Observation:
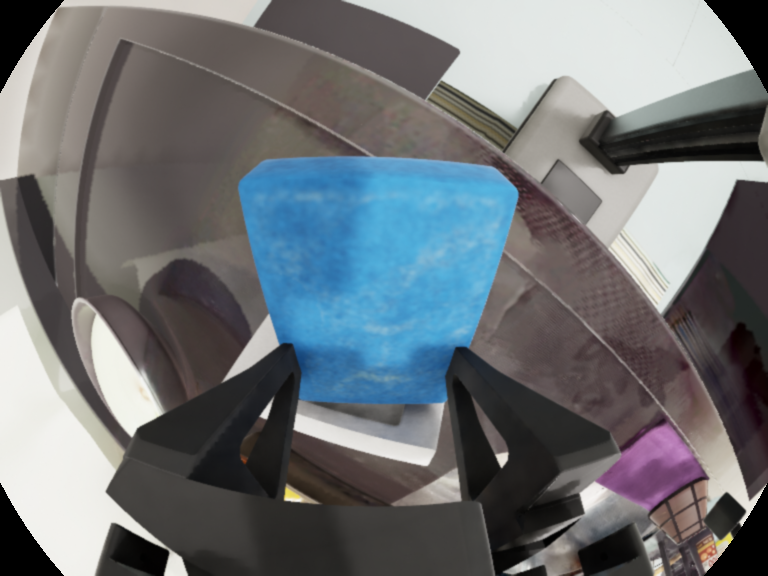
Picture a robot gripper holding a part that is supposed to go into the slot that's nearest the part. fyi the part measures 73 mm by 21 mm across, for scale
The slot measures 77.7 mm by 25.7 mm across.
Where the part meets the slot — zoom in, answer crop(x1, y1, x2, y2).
crop(150, 140, 580, 570)
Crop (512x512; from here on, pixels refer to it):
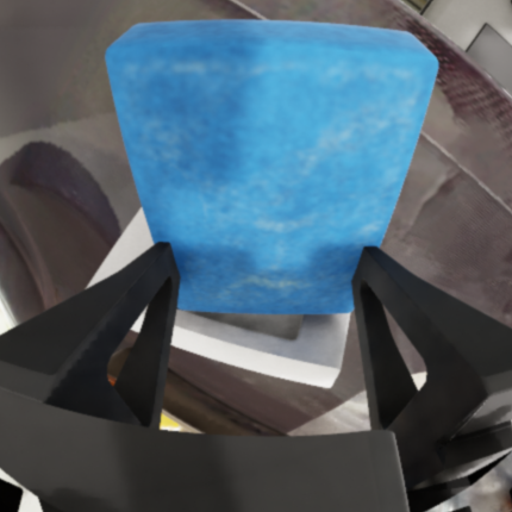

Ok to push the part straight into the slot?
Not yet. Turn the part 15° clockwise, as seen from its rear end. Move the part 20 mm left and 7 mm farther from the camera. Then slide it straight in.

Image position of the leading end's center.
(265, 294)

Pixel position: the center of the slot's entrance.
(218, 294)

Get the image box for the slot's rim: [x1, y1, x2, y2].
[132, 252, 309, 342]

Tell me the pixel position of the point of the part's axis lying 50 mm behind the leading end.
(267, 213)

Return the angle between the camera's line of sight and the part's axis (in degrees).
30°

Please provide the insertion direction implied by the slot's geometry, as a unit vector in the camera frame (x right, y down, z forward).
[-0.02, 0.76, 0.65]

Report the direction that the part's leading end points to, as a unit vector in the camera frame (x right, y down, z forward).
[-0.04, 0.76, 0.65]

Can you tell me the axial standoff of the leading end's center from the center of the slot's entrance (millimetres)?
7 mm

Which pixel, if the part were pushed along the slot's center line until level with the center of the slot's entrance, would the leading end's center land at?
(265, 302)

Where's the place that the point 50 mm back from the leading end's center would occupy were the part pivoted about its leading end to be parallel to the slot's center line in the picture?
(264, 213)

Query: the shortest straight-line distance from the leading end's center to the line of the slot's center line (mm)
22 mm
